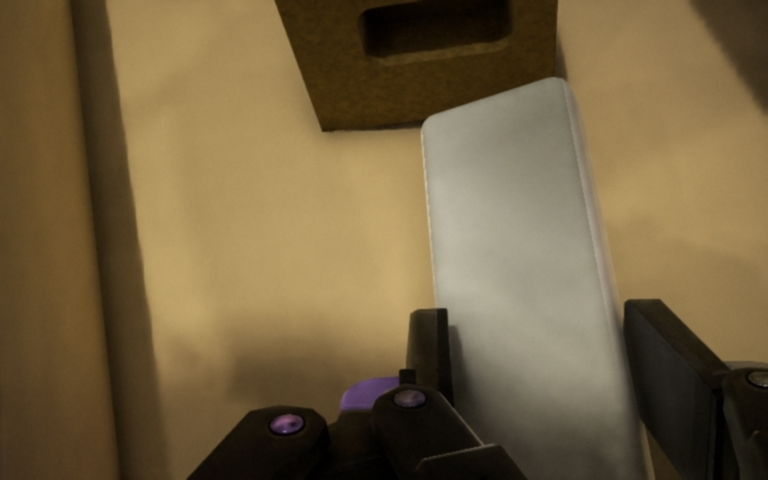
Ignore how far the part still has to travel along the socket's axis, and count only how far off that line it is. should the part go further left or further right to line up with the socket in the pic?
further left

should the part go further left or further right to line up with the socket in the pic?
further left

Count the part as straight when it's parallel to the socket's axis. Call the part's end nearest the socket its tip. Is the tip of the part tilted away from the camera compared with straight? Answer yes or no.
no

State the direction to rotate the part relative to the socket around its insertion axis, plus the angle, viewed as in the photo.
clockwise, 17°

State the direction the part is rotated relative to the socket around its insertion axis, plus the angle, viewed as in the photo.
counterclockwise, 17°

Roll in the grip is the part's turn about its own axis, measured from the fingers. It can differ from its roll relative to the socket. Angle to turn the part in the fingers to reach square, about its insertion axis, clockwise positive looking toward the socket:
+25°

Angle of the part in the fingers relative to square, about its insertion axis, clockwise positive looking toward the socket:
-25°

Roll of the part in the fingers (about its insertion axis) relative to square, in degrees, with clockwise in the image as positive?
-25°

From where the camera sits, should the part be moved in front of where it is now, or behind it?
behind
